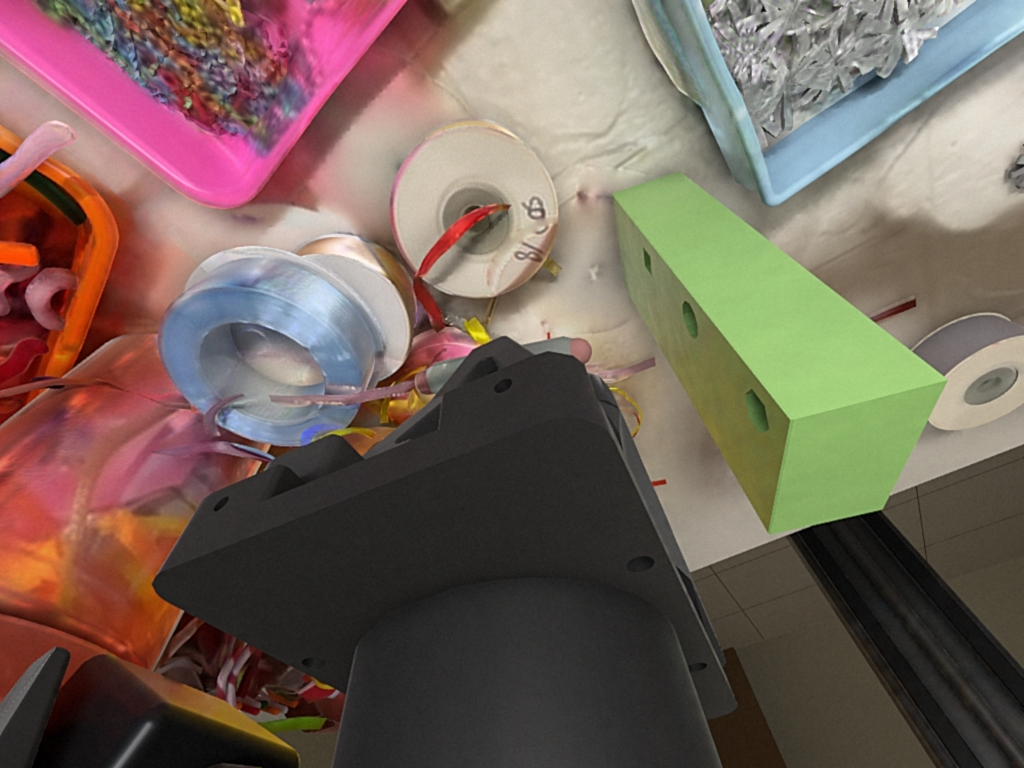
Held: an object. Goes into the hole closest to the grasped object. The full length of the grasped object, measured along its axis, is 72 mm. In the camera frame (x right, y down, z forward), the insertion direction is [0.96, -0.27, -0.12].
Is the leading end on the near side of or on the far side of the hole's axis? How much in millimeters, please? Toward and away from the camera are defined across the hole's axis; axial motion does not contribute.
Near side, 3.9 mm
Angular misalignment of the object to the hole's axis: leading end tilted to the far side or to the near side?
Near side
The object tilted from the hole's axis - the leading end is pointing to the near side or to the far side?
Near side
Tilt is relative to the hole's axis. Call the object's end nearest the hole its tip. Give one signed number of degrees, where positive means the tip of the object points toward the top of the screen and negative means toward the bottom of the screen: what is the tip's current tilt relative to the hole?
-5
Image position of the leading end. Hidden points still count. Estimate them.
(590, 349)
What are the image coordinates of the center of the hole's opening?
(689, 319)
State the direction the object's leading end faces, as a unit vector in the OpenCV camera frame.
[0.87, -0.15, -0.47]
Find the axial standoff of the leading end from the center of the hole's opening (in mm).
32.8 mm
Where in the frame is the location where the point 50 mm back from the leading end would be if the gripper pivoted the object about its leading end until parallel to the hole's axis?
(444, 391)
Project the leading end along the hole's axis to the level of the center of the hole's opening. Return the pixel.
(693, 319)
